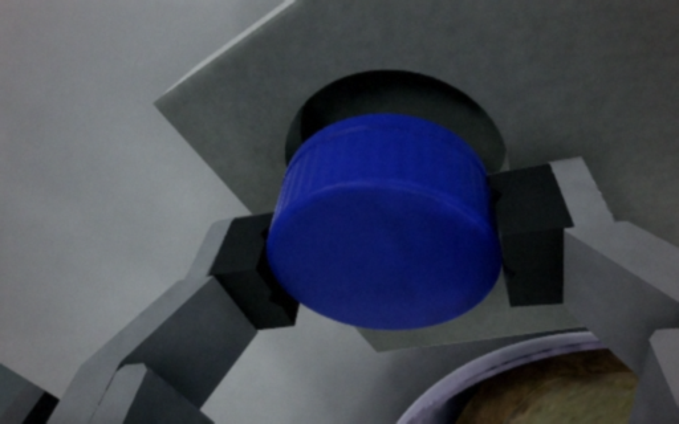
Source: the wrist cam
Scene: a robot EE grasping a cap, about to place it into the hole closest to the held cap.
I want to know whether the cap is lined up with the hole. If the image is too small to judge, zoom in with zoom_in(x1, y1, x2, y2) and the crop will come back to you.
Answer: zoom_in(210, 0, 610, 400)
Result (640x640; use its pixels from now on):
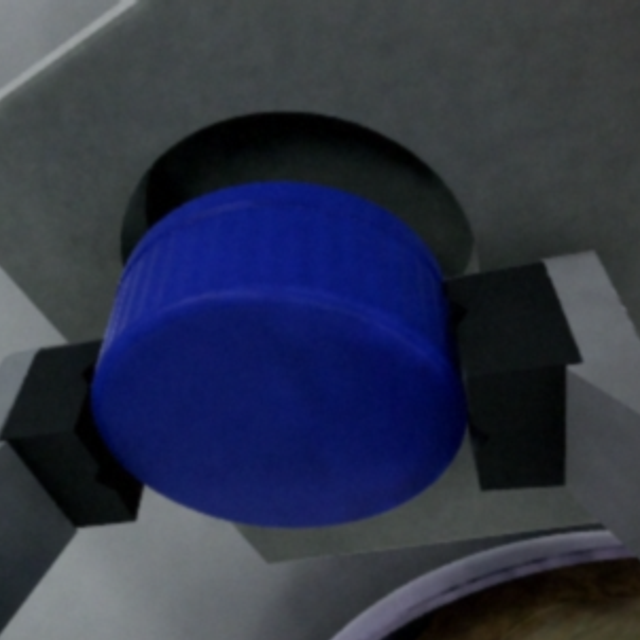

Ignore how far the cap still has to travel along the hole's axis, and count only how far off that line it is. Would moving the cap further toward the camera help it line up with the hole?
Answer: Yes

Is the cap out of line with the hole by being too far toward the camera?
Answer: No

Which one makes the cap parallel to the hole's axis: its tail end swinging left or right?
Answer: left

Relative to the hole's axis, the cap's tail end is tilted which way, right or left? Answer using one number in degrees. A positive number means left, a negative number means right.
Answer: -7

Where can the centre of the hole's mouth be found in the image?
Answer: x=288, y=281

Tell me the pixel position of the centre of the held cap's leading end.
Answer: x=279, y=322

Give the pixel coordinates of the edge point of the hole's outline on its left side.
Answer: x=120, y=238

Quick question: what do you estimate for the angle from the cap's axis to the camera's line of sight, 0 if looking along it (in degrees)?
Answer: 42

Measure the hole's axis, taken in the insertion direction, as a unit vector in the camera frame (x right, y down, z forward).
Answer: [0.24, -0.65, 0.72]

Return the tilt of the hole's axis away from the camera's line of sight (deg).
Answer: 37

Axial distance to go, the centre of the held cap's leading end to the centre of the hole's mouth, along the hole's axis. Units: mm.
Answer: 4.8 mm

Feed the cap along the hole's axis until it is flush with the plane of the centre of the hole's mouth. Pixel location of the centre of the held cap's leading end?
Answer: x=285, y=298

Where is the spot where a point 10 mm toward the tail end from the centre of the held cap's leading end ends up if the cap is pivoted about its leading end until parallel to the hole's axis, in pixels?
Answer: x=264, y=377

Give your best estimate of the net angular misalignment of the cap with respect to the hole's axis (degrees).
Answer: 7
